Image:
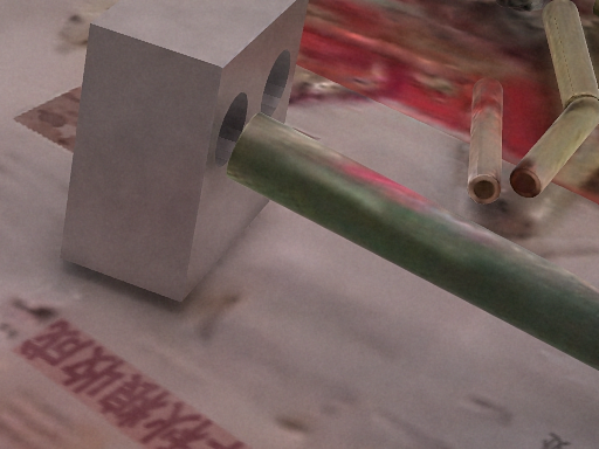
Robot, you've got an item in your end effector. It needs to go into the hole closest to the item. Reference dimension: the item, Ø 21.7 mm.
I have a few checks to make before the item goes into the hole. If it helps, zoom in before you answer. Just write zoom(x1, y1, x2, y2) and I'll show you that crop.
zoom(120, 0, 490, 370)
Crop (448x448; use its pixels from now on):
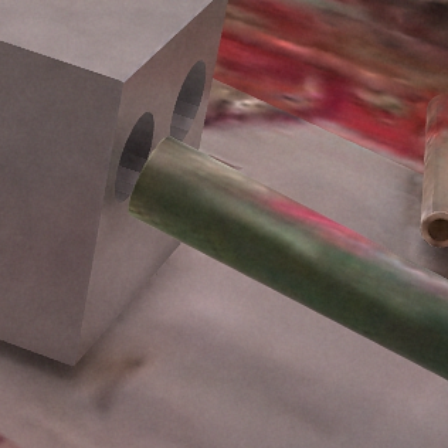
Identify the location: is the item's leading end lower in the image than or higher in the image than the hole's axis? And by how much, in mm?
3.0 mm lower
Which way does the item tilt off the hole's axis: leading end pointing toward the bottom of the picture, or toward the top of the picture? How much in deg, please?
8° up
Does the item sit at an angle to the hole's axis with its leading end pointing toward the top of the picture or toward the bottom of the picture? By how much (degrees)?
8° up
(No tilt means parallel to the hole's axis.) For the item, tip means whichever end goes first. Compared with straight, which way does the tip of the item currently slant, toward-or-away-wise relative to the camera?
Toward the camera
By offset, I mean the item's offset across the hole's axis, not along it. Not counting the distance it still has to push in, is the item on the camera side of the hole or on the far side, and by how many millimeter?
On the camera side, 4.2 mm.
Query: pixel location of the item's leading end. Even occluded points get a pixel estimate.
(148, 174)
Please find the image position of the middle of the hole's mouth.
(134, 157)
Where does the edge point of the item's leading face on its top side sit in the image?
(168, 134)
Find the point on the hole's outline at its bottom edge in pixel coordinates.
(119, 202)
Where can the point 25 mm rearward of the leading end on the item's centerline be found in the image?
(237, 221)
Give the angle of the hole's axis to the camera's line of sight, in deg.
74
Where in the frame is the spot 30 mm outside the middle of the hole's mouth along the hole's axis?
(246, 195)
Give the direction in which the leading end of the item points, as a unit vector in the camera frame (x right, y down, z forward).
[-0.88, -0.46, 0.14]
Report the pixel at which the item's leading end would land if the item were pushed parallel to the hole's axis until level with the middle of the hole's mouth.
(126, 167)
